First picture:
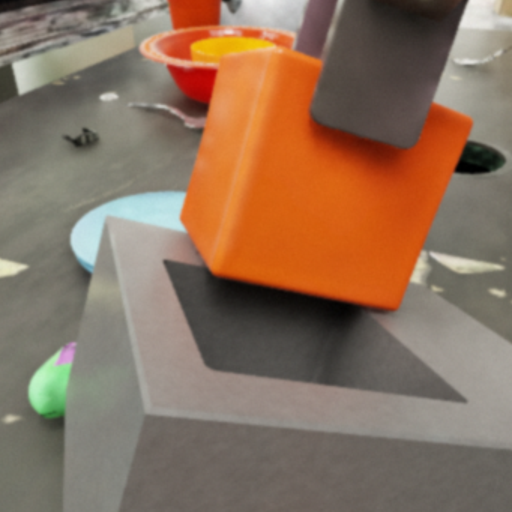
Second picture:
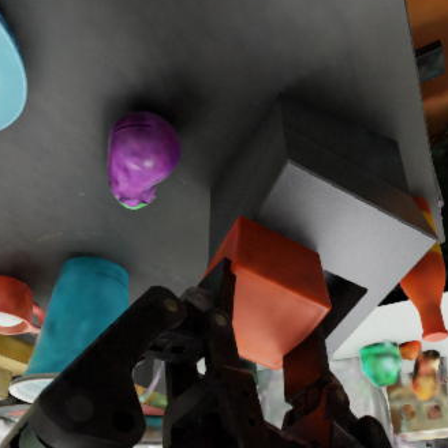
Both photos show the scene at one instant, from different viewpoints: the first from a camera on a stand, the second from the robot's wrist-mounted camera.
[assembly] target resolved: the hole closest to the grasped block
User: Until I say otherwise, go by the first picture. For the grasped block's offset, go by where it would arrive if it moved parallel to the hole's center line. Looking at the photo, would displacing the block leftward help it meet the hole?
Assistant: No
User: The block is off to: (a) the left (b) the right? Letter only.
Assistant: a
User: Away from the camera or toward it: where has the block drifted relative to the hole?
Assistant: Away from it
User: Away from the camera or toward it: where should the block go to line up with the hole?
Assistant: Toward it
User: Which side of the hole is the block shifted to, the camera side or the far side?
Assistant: The far side, 37.5 mm.
